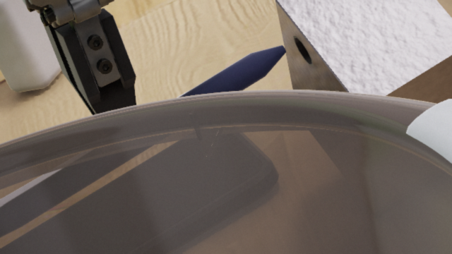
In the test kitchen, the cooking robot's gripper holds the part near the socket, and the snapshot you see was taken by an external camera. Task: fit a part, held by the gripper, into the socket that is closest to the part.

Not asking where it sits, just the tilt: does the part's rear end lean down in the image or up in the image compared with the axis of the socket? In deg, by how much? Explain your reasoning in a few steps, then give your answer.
Leading end at x=283, y=48
20 mm back along its center line: x=241, y=74
If it were straight, that would be at x=241, y=74
The difference has a component of 0.3 px down in the image
At about 2.54 px/mm, that's 0.3 / 2.54 = 0.1 mm
Its rear end leans asin(0.1 / 20) = 0° that way
Answer: 0°
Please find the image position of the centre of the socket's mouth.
x=303, y=51
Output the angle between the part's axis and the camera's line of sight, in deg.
78°
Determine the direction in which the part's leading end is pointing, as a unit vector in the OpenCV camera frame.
[0.84, -0.52, 0.15]
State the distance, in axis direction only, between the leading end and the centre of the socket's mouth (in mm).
6.7 mm
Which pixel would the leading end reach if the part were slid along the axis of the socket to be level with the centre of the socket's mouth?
x=298, y=40
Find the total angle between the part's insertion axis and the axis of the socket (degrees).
0°
